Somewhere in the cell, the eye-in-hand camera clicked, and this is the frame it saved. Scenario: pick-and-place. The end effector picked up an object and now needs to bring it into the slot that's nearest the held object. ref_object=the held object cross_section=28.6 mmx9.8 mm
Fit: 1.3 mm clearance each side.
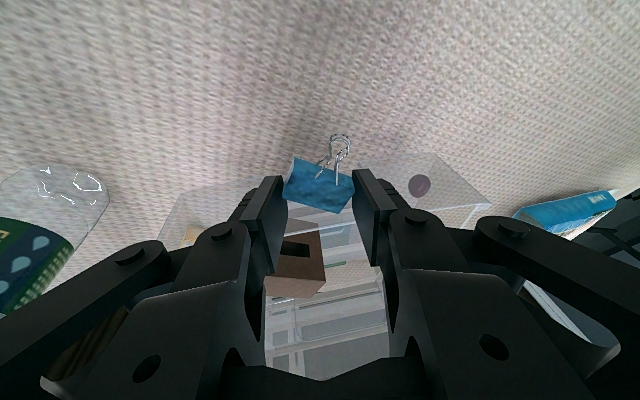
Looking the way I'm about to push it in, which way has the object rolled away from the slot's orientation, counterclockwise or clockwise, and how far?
Clockwise, 4°.

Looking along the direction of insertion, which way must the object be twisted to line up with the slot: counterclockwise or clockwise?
counterclockwise

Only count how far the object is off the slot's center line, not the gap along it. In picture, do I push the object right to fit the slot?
Yes

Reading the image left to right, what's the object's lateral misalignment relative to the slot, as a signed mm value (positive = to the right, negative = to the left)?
-3.5 mm

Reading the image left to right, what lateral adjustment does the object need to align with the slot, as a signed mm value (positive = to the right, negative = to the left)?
+3.5 mm

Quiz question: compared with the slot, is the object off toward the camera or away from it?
Toward it

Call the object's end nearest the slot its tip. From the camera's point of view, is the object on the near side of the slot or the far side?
The near side.

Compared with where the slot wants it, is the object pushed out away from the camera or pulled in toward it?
Pulled in
